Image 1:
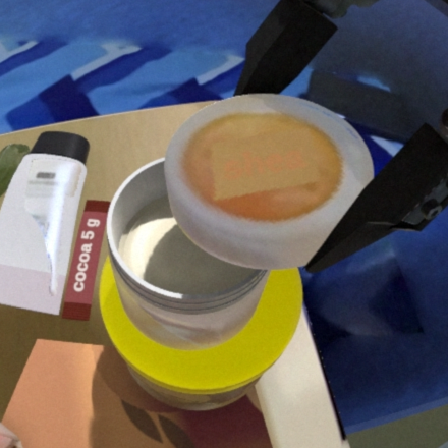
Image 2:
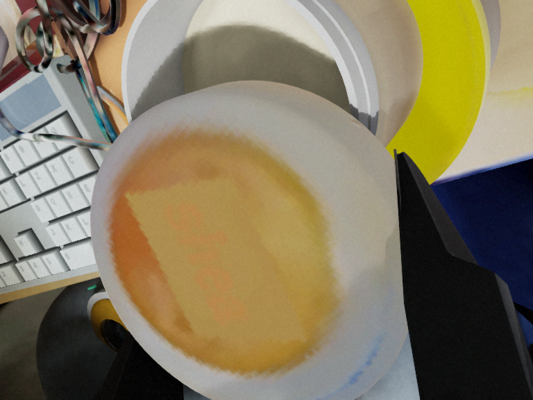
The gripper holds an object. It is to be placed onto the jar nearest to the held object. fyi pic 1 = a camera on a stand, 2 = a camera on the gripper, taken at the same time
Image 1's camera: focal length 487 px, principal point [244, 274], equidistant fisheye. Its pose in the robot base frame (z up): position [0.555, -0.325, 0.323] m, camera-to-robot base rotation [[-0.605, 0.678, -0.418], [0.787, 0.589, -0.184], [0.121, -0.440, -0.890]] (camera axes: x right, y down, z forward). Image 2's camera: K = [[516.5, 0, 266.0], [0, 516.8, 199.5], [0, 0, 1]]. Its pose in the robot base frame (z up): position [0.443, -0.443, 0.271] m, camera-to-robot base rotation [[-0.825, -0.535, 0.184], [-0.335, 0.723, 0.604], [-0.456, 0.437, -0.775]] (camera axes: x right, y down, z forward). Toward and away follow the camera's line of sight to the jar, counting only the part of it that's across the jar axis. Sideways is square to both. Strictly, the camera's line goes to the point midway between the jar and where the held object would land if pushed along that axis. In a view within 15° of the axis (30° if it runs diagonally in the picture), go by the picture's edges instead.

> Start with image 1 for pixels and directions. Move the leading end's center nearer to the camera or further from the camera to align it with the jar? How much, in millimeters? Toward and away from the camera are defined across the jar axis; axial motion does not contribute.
11.1 mm nearer
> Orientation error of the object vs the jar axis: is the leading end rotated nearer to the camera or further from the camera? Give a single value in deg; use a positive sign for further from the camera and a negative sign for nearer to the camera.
-5
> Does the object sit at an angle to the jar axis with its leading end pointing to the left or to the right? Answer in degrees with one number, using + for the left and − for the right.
-7
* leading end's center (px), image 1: [267, 187]
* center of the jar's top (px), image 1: [193, 219]
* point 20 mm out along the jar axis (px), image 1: [195, 186]
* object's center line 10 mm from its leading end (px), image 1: [269, 167]
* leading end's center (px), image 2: [262, 239]
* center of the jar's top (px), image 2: [228, 117]
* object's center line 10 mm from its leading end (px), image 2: [242, 259]
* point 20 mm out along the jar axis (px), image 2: [176, 149]
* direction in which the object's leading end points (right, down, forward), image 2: [0.39, -0.33, 0.86]
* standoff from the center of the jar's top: 11.4 mm
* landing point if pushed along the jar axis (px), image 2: [284, 215]
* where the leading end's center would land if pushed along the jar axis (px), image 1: [262, 205]
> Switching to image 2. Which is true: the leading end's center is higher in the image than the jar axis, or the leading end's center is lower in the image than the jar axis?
lower
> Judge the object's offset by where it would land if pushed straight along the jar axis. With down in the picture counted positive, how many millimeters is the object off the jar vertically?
25.8 mm
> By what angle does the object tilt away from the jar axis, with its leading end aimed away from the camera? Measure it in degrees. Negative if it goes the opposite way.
8
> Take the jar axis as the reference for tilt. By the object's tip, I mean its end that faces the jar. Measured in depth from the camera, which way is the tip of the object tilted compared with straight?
Away from the camera
